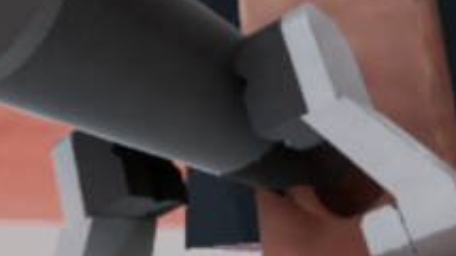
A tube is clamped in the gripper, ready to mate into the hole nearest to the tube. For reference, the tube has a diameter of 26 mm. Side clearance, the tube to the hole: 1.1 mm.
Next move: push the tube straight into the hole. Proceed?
Not yet. Tilt the tube's tail end 3 degrees down in the image and 3 degrees closer to the camera, pivoting on its leading end. Move the tube 8.3 mm closer to the camera. Then slide it straight in.
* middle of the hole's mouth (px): (336,156)
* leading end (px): (303,143)
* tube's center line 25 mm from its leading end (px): (250,117)
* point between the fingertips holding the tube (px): (191,75)
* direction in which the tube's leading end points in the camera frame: [0.46, 0.26, 0.85]
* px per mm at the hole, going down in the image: 4.4
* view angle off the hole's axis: 22 degrees
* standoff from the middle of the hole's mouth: 1.2 mm
